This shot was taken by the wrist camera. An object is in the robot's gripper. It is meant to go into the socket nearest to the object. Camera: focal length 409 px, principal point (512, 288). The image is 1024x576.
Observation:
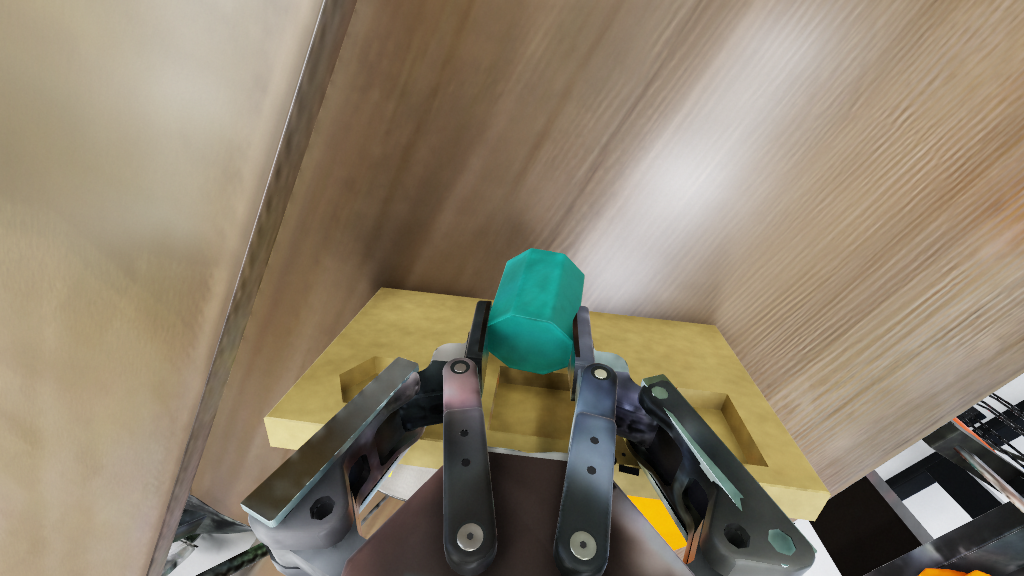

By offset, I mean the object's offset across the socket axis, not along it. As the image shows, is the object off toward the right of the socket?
No
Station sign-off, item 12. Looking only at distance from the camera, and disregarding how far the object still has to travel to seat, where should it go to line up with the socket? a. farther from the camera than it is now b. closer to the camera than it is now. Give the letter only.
b
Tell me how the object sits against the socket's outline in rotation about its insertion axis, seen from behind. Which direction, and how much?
Clockwise, 5 degrees
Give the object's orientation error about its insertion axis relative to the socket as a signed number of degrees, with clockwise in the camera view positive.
5°
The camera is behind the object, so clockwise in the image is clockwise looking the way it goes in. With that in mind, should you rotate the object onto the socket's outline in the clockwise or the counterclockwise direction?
Rotate it in the counterclockwise direction.
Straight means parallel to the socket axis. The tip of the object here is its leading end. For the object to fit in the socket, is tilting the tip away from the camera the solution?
No
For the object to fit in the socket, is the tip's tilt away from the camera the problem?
Yes
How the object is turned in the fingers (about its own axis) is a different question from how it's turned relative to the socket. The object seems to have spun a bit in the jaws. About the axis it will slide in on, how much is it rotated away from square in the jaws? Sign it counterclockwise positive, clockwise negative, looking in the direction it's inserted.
-8°
